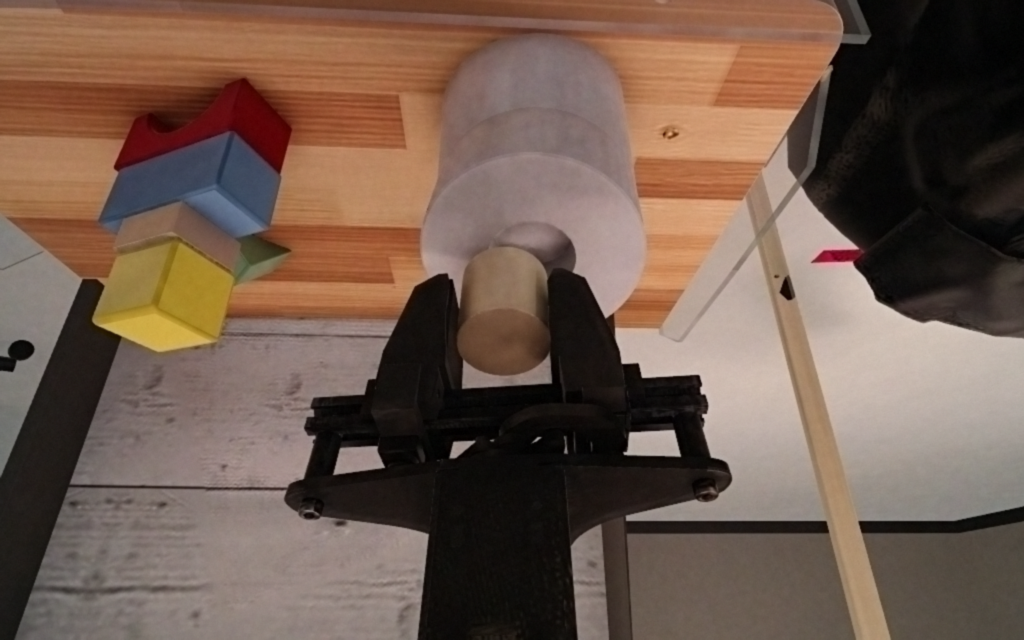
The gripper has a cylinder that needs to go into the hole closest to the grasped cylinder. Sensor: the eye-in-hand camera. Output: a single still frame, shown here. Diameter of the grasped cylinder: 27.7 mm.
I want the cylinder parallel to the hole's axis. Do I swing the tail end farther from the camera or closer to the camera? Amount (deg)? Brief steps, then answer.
If it were straight, the cylinder would be seen about 39° from end-on
It's seen about 38° from end-on
Its tail end leans 39 - 38 = 1° closer to the camera, so its leading end points farther from the camera
=> 1° farther

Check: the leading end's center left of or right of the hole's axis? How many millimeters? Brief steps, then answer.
Leading end at (505, 280), hole at (531, 258)
Gap along the axis ≈ 11.6 mm
Pushed straight in, it lands at (507, 260)
Its miss has a component of 23.8 px left
Scale that way ≈ 2.93 px/mm
Offset = 23.8 / 2.93 = 8.1 mm
=> 8.1 mm left

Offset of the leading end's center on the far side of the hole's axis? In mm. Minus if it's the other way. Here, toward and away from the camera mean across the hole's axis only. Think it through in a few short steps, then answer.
Leading end at (505, 280), hole at (531, 258)
Gap along the axis ≈ 11.6 mm
Pushed straight in, it lands at (507, 260)
Its miss has a component of 3.6 px farther from the camera
Scale that way ≈ 2.38 px/mm
Offset = 3.6 / 2.38 = 1.5 mm
=> +1.5

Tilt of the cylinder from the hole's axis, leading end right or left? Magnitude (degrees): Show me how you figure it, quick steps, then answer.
Leading end at (505, 280)
20 mm back along its center line: (504, 321)
If it were straight, that would be at (499, 322)
The difference has a component of 4.4 px right
At about 3.32 px/mm, that's 4.4 / 3.32 = 1.3 mm
Its tail end leans asin(1.3 / 20) = 4° that way, so its leading end points left
=> 4° left
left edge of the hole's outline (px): (487, 254)
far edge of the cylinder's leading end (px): (502, 312)
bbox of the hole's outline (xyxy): [487, 220, 575, 292]
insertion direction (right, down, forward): [0.07, -0.67, 0.74]
